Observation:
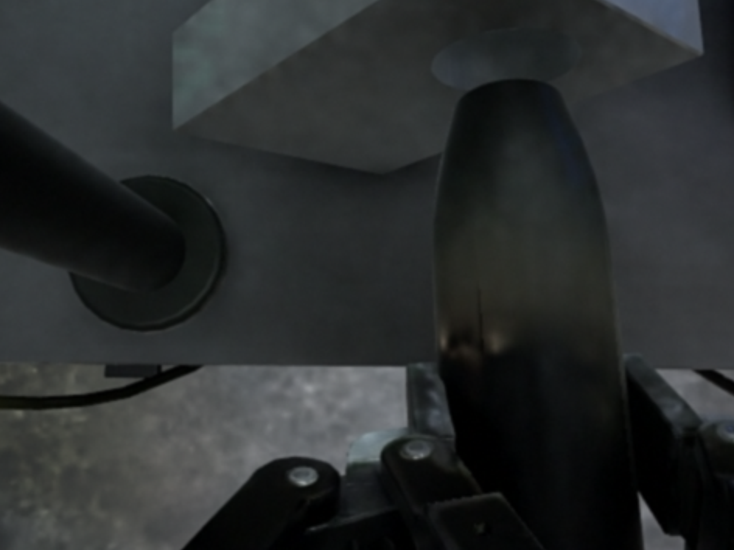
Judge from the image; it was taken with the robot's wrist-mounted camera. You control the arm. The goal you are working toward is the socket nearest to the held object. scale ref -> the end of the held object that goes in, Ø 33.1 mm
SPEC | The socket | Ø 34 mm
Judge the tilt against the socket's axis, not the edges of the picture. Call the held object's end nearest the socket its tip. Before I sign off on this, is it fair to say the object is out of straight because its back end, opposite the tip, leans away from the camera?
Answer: No
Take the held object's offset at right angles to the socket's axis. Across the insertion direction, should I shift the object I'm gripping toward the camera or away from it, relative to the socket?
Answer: I should shift it toward the camera.
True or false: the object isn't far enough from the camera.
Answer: False
